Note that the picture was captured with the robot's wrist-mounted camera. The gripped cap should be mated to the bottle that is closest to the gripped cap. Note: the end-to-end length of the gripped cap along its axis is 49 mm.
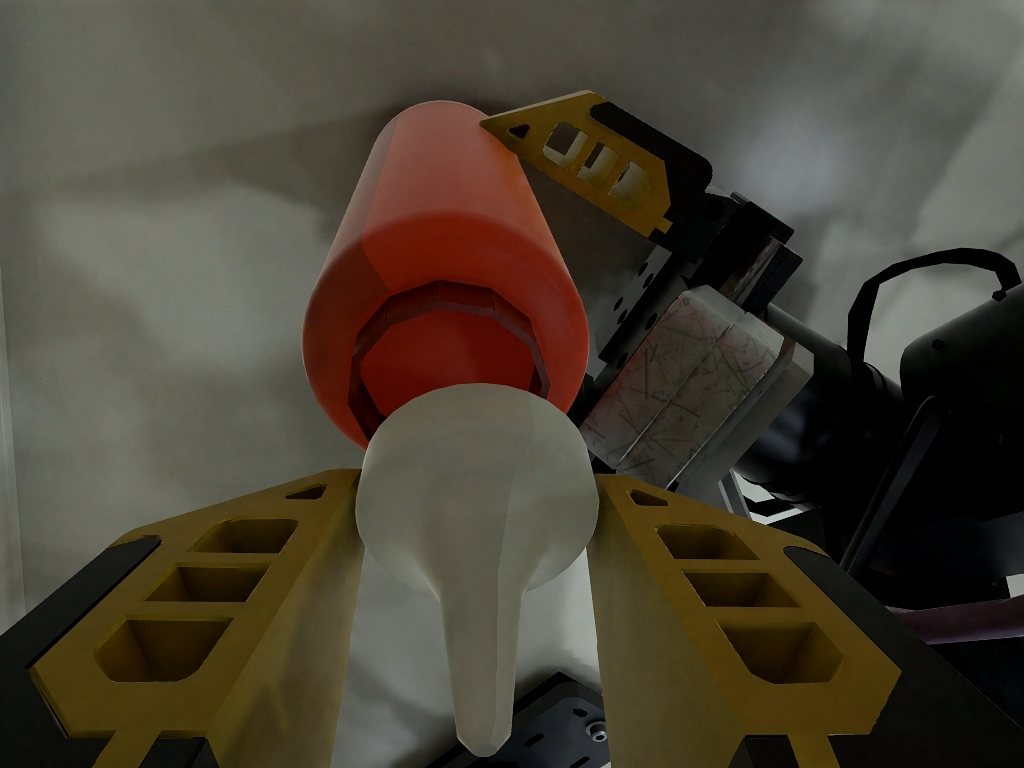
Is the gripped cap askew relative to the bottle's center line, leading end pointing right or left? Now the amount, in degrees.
right, 2°

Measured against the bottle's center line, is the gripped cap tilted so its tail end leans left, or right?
left
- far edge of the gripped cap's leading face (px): (480, 552)

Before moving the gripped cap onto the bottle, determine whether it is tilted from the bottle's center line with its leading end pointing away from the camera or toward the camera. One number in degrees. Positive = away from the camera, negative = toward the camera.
-3

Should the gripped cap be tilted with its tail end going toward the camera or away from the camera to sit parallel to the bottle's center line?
toward
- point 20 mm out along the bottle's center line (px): (450, 466)
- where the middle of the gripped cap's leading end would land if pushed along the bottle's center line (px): (476, 464)
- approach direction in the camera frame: [-0.09, -0.51, 0.86]

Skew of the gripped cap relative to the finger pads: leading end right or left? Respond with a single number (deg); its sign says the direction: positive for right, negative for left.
-2

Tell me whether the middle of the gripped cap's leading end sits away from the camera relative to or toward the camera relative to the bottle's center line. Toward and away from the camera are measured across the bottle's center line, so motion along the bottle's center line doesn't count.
away
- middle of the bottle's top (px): (449, 394)
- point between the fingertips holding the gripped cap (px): (478, 495)
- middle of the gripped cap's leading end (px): (477, 473)
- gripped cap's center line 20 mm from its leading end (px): (479, 559)
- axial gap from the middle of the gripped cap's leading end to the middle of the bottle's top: 3 mm
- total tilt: 3°
